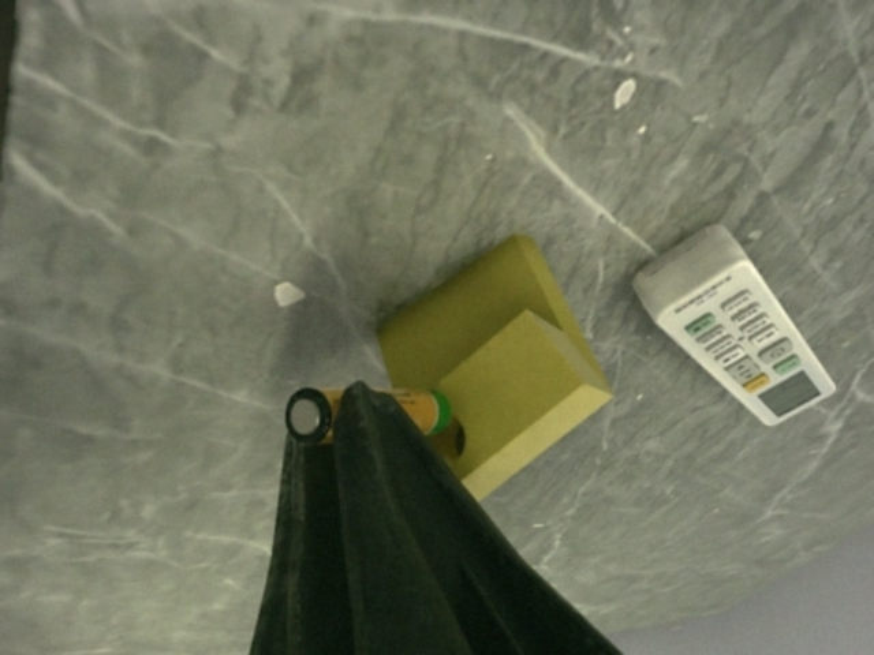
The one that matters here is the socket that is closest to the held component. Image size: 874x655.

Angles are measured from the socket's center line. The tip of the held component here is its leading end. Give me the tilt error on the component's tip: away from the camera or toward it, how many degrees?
Toward the camera, 7.2°

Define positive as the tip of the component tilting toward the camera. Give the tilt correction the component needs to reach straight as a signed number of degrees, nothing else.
-7.2

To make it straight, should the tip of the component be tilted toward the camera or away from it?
The tip should be tilted 7.2° away from the camera.

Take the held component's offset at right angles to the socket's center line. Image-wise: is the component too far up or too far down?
Too far up

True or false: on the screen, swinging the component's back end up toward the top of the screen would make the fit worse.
False

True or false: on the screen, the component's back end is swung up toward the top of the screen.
False

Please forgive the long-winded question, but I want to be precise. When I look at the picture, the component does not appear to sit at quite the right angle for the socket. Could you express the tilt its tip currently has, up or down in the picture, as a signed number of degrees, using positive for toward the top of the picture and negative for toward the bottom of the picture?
+4.8°
